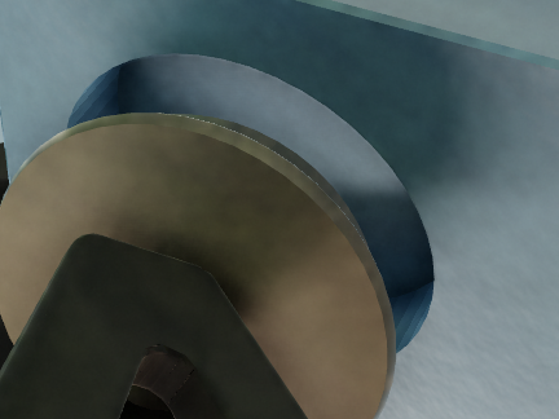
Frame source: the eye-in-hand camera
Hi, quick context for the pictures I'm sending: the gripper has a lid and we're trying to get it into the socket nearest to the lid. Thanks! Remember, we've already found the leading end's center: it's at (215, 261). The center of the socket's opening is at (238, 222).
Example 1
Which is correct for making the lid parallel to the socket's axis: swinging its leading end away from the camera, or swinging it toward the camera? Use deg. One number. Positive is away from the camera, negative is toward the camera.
-13

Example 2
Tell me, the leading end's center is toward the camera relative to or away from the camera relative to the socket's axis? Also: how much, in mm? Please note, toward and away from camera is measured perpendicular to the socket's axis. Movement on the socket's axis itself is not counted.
0 mm

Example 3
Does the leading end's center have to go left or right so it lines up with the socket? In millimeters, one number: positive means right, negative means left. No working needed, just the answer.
0

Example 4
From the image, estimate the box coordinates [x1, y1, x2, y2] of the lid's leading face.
[64, 111, 378, 402]

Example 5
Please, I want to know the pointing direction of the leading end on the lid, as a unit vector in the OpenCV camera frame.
[0.42, -0.39, 0.82]

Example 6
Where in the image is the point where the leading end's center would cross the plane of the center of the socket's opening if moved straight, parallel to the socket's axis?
(242, 221)
